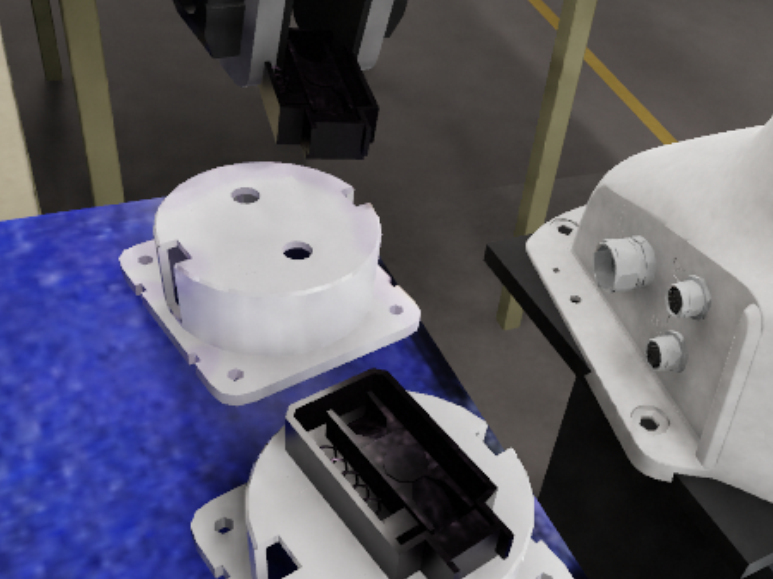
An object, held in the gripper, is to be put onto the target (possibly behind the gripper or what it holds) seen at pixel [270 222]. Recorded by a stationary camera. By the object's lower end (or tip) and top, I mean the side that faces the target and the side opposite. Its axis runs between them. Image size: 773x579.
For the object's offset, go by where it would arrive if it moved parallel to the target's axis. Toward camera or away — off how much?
12 mm away from the camera.
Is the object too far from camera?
Yes
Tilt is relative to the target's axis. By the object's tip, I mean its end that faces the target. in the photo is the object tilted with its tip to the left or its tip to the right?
left
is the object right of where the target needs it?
yes
